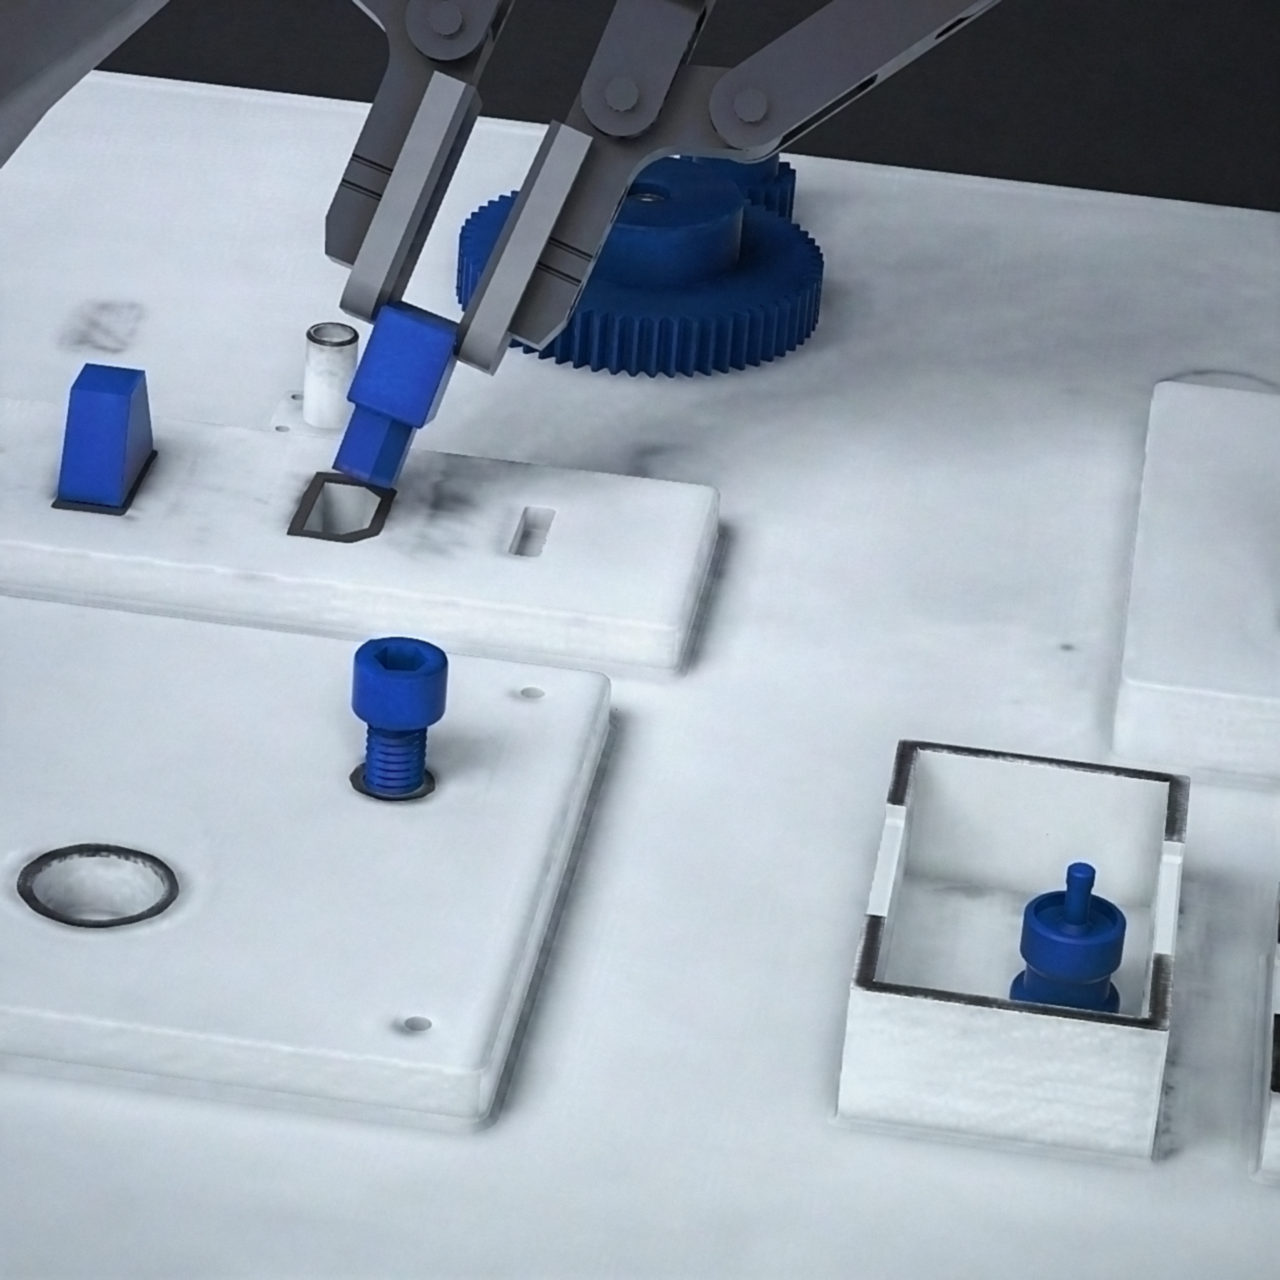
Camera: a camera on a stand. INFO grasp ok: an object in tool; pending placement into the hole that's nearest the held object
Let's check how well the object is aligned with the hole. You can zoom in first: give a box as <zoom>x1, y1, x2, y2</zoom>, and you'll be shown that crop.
<zoom>170, 190, 590, 610</zoom>
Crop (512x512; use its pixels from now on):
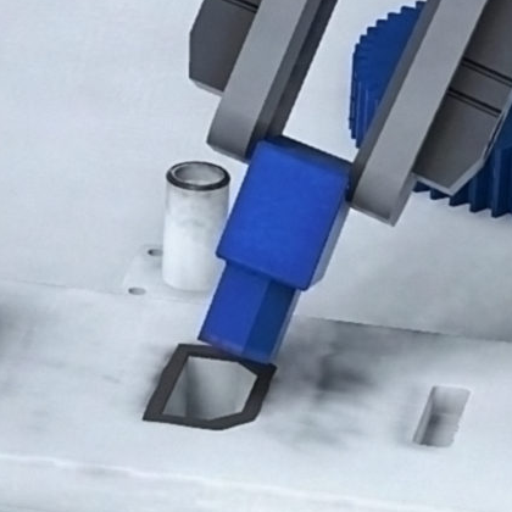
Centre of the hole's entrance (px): (212, 386)
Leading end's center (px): (238, 347)
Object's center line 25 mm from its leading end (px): (311, 158)
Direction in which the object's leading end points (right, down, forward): [-0.37, 0.92, 0.12]
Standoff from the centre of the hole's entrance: 7.3 mm
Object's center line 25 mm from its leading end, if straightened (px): (247, 161)
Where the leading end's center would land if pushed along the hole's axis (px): (235, 400)
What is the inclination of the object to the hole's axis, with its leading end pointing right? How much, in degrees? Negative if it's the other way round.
-18
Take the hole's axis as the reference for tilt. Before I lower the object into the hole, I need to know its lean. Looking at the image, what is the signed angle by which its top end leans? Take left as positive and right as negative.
-18°
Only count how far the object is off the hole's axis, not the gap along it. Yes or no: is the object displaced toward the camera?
Yes
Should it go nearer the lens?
No
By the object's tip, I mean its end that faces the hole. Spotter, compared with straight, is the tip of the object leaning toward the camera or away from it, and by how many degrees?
Toward the camera, 19°
